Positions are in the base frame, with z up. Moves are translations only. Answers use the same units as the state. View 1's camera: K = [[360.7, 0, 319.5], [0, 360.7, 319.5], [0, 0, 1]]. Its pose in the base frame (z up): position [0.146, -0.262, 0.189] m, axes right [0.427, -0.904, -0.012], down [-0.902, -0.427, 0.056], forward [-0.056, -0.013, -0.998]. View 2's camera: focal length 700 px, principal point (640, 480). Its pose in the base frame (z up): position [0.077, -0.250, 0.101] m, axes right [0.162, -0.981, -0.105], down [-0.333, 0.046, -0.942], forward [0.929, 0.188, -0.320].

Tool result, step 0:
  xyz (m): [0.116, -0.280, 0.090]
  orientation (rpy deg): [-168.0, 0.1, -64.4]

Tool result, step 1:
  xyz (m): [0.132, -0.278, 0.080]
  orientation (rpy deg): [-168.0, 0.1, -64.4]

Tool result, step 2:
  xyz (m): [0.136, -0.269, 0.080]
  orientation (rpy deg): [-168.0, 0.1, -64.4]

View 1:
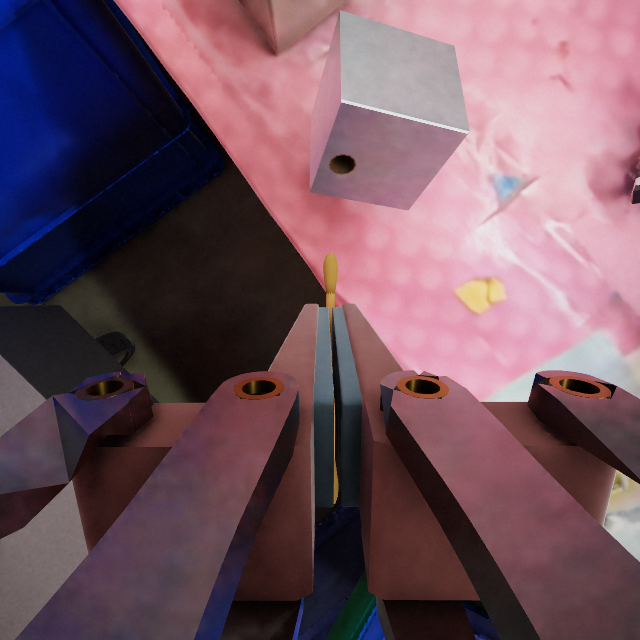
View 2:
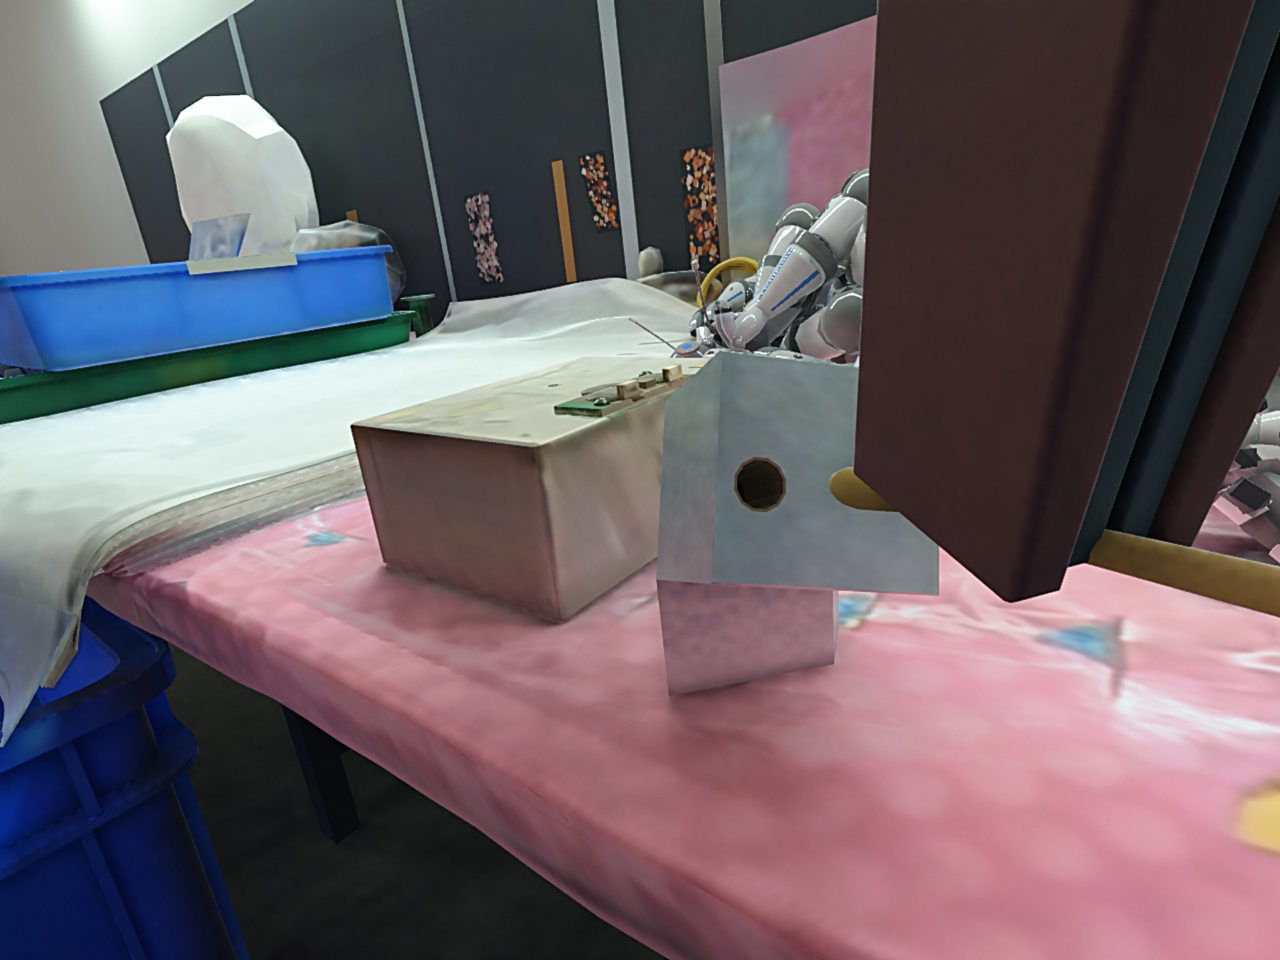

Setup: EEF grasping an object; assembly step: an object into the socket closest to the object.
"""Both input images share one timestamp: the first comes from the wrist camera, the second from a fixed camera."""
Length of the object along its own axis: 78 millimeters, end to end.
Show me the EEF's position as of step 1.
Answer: [0.132, -0.278, 0.080]

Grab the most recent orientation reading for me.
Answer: [-168.0, 0.1, -64.4]

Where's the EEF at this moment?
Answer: [0.136, -0.269, 0.080]

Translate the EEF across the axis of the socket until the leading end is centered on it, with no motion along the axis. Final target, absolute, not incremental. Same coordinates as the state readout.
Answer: [0.139, -0.272, 0.083]
